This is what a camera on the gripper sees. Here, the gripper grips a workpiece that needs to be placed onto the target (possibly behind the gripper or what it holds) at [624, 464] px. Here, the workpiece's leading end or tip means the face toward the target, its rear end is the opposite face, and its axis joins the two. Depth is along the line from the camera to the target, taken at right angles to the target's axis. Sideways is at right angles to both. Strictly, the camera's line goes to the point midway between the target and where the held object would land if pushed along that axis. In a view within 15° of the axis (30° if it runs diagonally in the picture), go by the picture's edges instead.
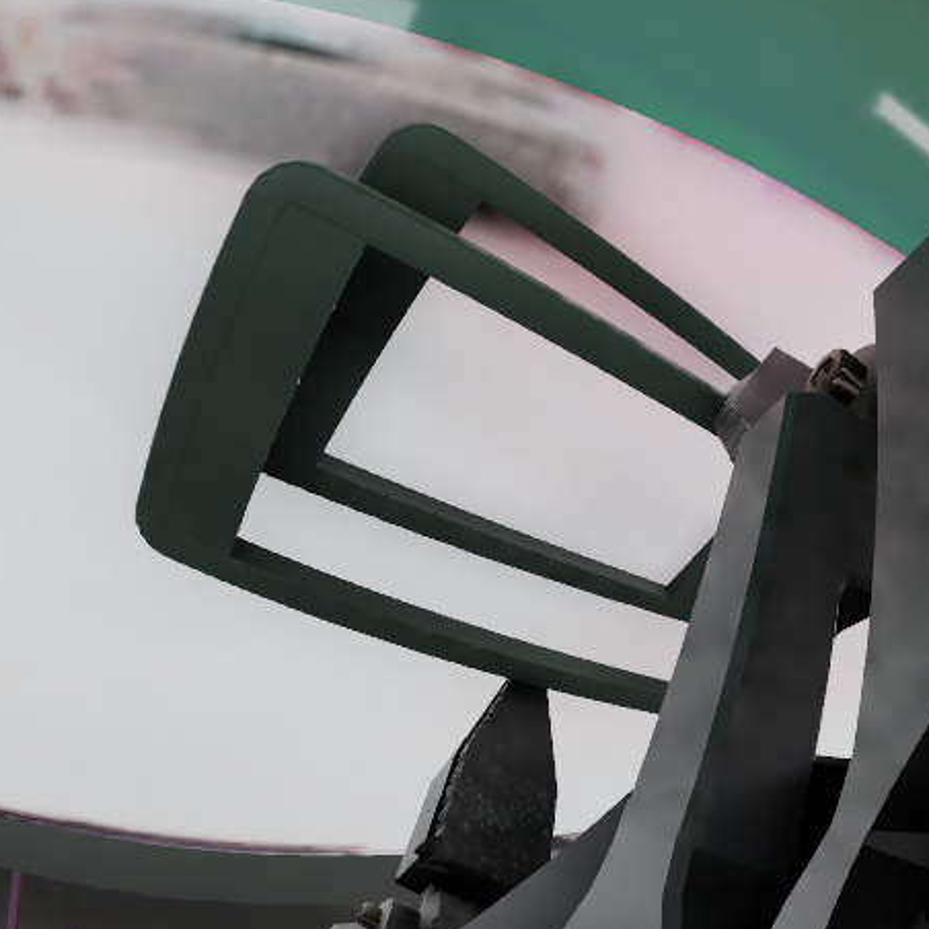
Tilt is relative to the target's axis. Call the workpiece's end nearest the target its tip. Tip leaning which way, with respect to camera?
Away from the camera.
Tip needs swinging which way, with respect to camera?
Toward the camera.
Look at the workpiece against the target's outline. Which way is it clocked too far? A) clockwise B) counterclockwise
B
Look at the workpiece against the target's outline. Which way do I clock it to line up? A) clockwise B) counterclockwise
A
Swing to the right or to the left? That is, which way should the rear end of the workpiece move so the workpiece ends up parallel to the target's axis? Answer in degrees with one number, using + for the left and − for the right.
-1
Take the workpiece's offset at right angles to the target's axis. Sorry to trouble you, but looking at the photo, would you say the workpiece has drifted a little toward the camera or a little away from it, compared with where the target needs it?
toward
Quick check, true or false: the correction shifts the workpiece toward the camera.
False
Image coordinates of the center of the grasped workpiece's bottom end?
(582, 530)
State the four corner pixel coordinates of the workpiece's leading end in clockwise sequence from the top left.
(280, 141), (909, 518), (736, 715), (138, 521)
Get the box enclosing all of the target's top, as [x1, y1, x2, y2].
[212, 101, 881, 636]
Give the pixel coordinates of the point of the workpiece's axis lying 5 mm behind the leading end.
(588, 544)
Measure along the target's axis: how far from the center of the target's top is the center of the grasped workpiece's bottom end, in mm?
19.6 mm
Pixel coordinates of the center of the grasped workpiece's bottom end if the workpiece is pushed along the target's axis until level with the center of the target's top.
(555, 474)
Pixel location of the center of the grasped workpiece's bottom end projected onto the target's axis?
(657, 516)
